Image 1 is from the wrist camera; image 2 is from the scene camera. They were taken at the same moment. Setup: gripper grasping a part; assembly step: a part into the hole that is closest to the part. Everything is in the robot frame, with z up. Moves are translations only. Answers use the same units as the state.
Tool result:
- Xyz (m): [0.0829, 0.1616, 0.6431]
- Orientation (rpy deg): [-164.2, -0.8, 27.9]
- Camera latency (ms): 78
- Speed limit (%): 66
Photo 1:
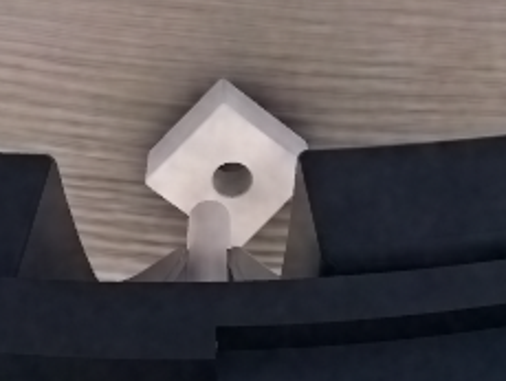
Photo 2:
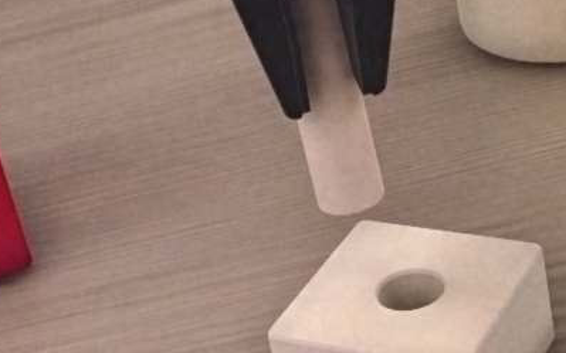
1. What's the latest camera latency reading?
78 ms

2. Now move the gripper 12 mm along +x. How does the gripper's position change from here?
[0.0120, 0.0000, 0.0000]
